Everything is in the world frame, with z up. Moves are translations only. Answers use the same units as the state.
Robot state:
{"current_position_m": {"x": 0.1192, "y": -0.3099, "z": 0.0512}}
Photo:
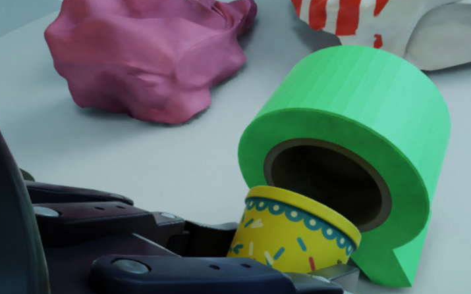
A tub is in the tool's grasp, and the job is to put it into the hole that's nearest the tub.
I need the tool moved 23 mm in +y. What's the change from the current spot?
{"x": 0.0000, "y": 0.0230, "z": 0.0000}
